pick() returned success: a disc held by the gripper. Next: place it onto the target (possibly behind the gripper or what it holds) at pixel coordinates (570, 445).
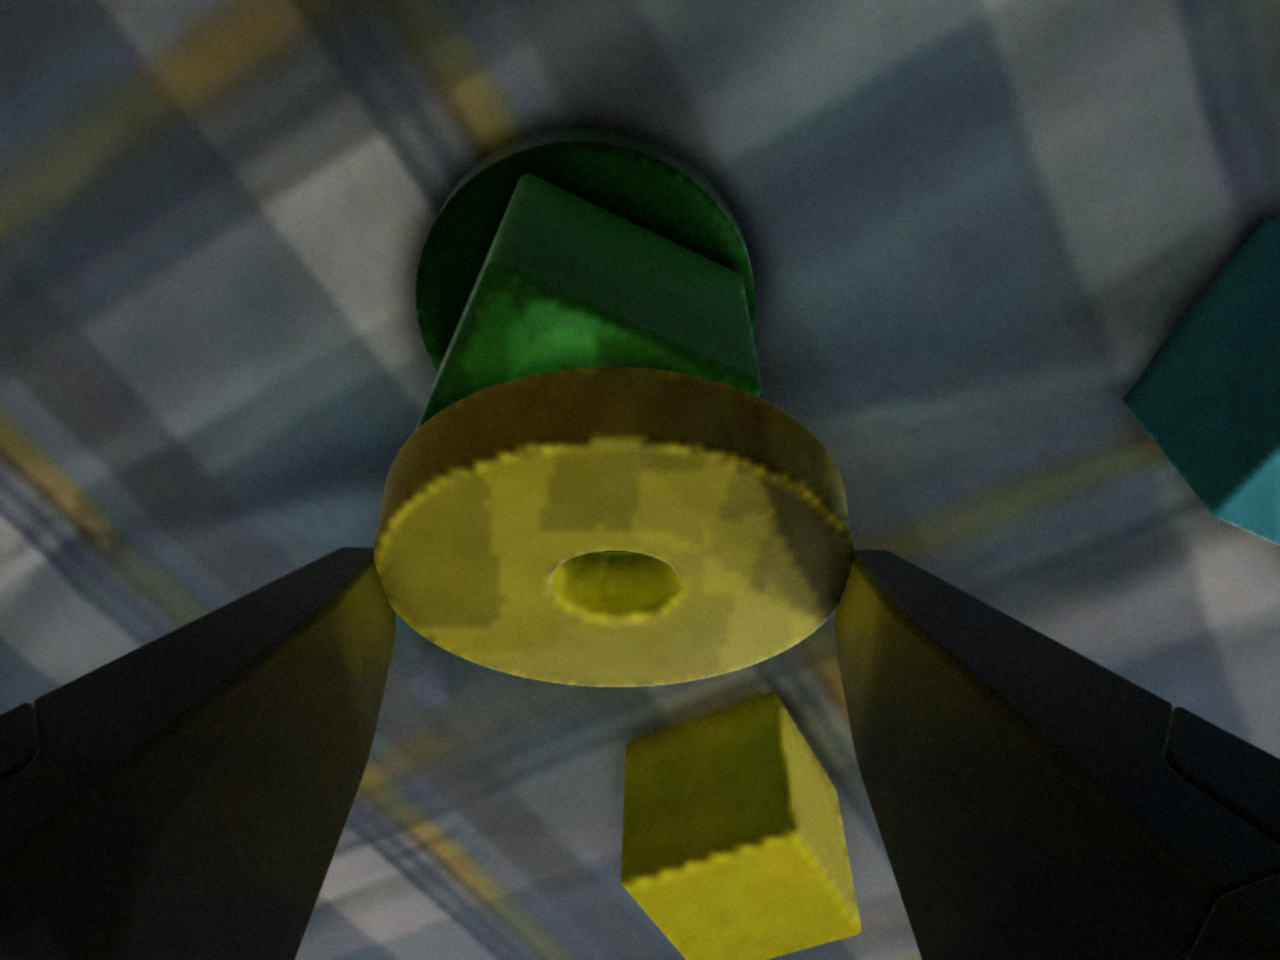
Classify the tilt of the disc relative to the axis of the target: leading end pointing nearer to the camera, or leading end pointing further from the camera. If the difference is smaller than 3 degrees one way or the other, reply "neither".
Nearer
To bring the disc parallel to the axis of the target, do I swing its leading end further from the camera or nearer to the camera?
Further
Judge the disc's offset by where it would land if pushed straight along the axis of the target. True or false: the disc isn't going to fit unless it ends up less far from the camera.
True
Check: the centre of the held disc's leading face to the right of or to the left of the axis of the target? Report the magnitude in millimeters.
Right, 5 mm
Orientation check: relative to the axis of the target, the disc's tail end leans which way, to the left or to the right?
Right
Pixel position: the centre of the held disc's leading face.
x=615, y=517
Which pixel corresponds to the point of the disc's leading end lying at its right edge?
x=837, y=528
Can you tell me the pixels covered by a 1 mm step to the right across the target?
9.6
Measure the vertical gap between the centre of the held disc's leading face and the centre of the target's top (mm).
10 mm
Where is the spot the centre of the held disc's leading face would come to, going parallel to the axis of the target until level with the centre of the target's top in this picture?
x=619, y=463
